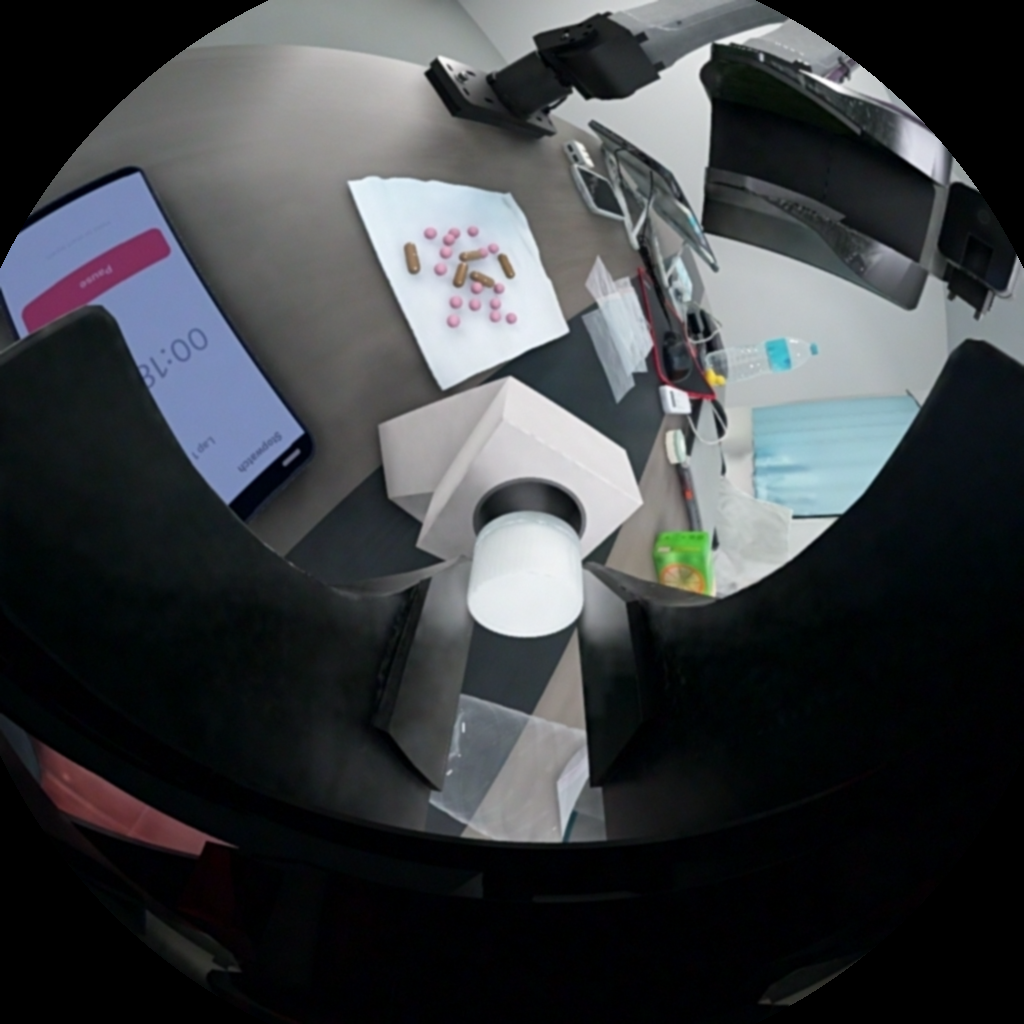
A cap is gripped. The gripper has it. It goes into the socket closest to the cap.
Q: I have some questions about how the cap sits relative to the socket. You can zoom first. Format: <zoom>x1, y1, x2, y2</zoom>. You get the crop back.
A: <zoom>400, 450, 590, 640</zoom>
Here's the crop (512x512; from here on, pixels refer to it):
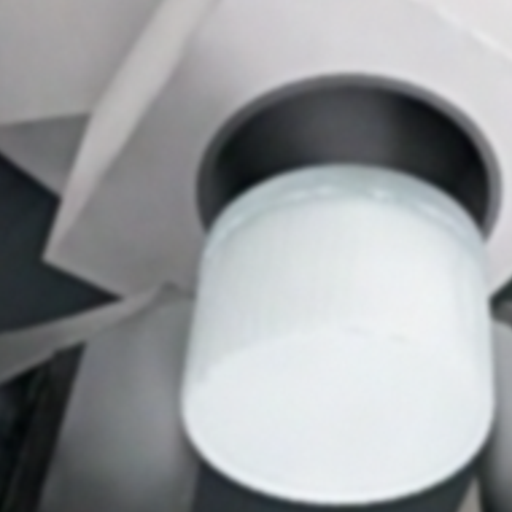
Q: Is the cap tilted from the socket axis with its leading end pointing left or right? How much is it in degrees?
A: 0°
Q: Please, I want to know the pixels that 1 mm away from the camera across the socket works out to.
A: 6.5
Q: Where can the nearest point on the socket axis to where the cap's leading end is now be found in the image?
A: [346, 252]
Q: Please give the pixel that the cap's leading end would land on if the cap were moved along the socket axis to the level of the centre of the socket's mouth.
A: [345, 223]
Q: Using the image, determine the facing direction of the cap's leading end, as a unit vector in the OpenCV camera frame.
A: [0.06, -0.66, 0.75]
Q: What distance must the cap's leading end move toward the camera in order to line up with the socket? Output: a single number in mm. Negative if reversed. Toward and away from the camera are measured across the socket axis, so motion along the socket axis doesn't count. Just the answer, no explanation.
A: +3.4
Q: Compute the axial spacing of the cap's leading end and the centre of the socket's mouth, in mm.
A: 8.3 mm
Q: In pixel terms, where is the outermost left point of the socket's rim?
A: [205, 196]
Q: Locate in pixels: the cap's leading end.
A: [343, 273]
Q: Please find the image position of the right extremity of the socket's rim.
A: [491, 206]
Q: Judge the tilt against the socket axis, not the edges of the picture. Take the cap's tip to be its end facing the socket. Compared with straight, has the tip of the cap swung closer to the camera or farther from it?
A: closer
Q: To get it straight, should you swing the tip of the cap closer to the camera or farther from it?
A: farther
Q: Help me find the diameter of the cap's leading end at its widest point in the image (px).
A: 285 px
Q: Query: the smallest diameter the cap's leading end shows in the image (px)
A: 196 px
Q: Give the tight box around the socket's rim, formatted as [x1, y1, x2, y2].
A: [208, 85, 489, 299]
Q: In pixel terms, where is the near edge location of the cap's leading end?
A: [347, 164]
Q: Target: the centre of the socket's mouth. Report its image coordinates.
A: [348, 201]
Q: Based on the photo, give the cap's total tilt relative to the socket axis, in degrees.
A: 2°
